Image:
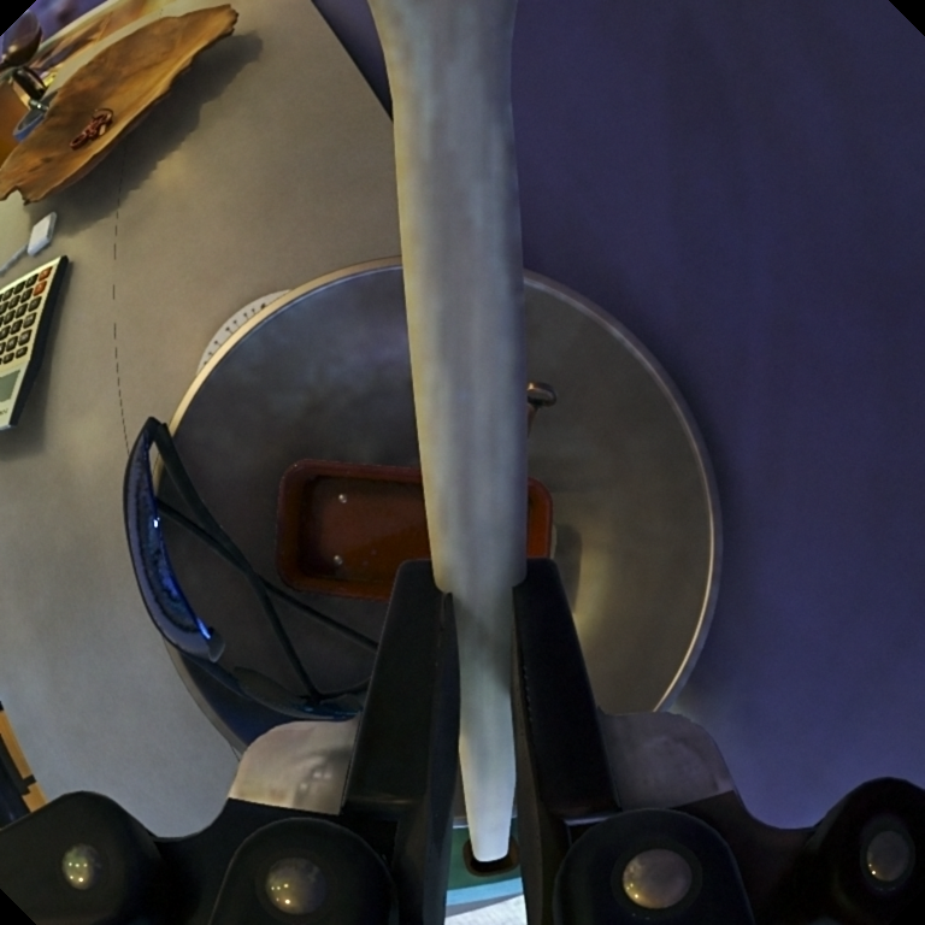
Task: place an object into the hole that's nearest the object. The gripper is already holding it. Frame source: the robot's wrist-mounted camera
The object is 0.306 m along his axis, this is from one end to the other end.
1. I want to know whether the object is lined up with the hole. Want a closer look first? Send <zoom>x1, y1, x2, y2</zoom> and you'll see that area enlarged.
<zoom>410, 795, 540, 925</zoom>
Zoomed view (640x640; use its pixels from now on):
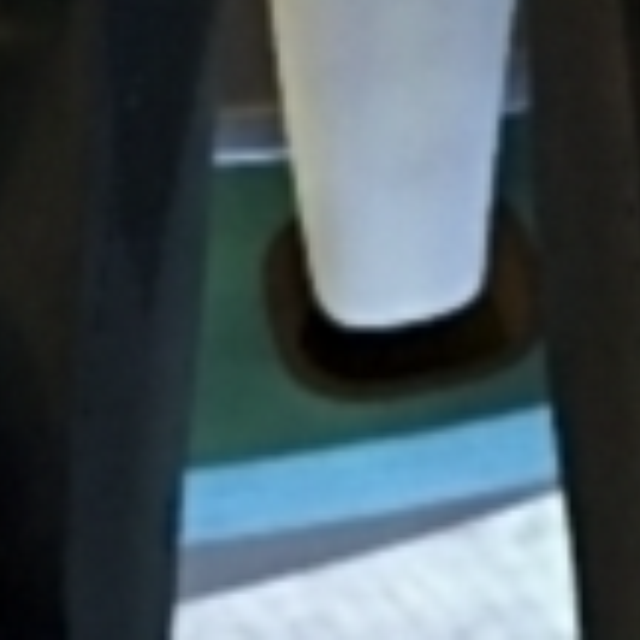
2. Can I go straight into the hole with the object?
Yes. It's lined up and straight, so slide it straight in.
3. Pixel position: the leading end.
[396, 269]
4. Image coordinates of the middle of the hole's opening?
[403, 291]
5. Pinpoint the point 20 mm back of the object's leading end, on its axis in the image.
[391, 181]
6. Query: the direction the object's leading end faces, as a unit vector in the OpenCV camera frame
[0.06, 0.93, 0.36]
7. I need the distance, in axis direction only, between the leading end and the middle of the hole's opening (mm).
11.5
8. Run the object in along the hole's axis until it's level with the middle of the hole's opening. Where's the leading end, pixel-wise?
[397, 309]
